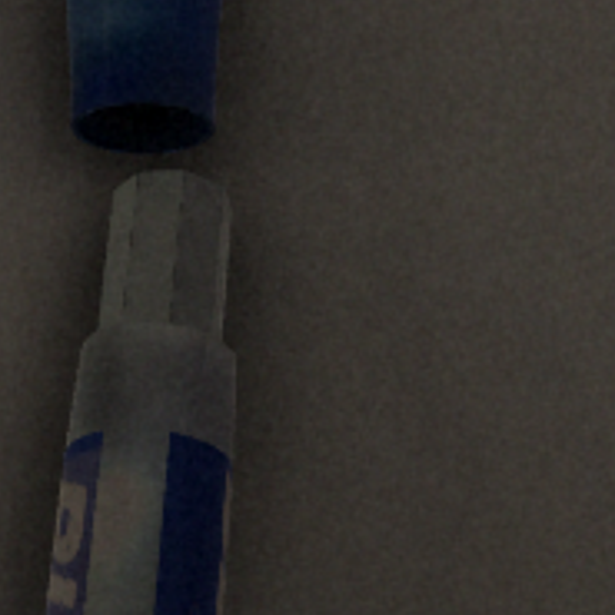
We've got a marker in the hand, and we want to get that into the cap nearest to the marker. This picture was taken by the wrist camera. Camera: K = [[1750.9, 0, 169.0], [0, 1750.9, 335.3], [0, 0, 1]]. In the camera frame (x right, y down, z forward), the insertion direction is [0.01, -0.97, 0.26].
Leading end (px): [173, 201]
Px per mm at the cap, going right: 9.2
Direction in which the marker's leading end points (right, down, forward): [0.08, -0.89, 0.45]
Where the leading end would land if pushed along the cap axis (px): [173, 130]
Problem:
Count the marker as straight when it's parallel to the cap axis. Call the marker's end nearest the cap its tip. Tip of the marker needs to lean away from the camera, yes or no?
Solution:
No
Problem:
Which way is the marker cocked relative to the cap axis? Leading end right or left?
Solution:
Right
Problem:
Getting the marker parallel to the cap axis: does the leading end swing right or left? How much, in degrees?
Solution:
Left, 4.4 degrees
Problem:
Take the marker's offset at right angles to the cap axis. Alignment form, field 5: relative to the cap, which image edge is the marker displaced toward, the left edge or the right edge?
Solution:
Right edge
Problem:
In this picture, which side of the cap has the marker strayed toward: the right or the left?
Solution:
It has strayed toward the right.
